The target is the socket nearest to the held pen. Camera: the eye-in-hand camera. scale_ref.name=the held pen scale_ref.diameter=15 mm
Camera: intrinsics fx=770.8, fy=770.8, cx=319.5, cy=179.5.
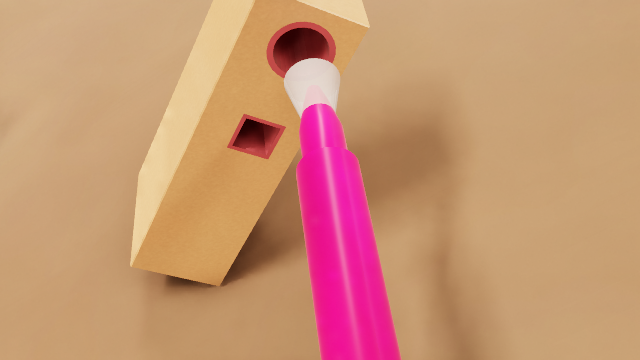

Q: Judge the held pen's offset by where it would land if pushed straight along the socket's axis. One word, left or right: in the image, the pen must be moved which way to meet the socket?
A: left
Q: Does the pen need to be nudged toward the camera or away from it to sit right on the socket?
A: Away from it
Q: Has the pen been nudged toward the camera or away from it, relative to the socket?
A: Toward it
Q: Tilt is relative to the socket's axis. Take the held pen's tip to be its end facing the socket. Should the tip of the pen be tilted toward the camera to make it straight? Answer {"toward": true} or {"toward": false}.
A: {"toward": false}
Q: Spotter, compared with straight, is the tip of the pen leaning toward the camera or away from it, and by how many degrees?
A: Toward the camera, 4°
